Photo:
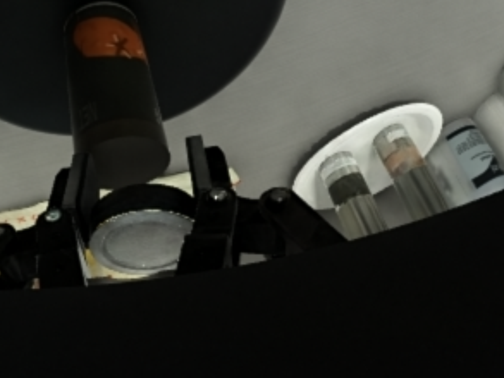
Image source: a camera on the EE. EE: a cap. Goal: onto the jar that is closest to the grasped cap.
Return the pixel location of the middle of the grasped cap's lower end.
(145, 218)
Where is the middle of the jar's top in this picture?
(123, 165)
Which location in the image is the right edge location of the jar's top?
(171, 156)
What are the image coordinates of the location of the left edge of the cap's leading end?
(90, 223)
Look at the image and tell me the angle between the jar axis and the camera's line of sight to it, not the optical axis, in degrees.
56
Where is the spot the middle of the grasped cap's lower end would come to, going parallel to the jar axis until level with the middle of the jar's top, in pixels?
(131, 149)
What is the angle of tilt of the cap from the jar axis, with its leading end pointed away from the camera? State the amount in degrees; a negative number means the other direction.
+9
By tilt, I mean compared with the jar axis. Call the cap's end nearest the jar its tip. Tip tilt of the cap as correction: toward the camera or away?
As correction, the tip should be tilted 9° toward the camera.
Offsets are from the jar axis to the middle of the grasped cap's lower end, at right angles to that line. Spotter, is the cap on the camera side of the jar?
Yes
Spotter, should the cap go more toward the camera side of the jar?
No
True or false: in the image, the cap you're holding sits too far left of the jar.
False
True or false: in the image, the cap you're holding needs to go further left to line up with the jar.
True
